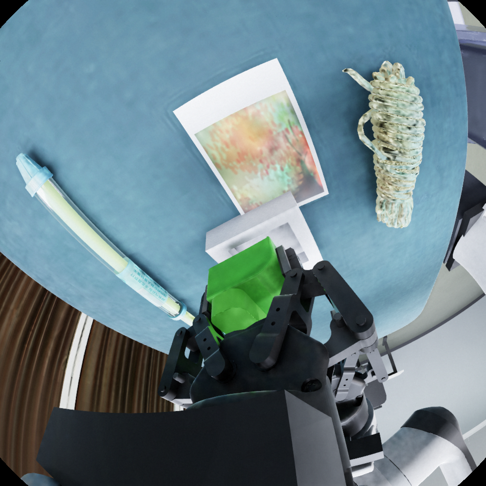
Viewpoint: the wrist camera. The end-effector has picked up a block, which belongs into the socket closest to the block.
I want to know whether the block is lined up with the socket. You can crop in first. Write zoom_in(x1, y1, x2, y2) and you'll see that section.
zoom_in(150, 130, 370, 350)
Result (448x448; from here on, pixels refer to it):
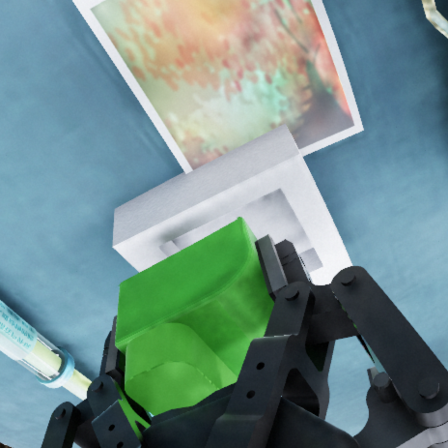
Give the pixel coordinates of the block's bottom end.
(214, 296)
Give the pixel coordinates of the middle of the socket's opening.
(246, 257)
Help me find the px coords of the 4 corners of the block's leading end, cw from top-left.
(117, 283), (241, 214), (301, 307), (192, 360)
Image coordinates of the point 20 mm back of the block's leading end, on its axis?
(219, 327)
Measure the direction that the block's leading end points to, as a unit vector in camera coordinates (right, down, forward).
[-0.06, -0.53, 0.84]
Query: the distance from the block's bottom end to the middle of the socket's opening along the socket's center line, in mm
27.9
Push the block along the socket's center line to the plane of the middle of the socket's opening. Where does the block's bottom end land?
(207, 252)
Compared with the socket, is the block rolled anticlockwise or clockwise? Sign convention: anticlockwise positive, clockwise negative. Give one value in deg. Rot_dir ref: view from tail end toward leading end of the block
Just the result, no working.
1
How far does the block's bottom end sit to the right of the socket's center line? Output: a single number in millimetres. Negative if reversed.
-19.1
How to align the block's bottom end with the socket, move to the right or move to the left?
Right
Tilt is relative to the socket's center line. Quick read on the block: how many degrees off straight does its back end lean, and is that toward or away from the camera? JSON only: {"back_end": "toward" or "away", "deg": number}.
{"back_end": "toward", "deg": 11}
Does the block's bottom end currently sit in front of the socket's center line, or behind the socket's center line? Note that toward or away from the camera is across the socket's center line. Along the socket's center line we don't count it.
In front
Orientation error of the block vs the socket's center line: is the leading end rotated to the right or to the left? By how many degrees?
1° left
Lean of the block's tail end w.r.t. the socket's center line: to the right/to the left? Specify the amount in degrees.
1° right
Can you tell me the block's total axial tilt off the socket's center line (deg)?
11
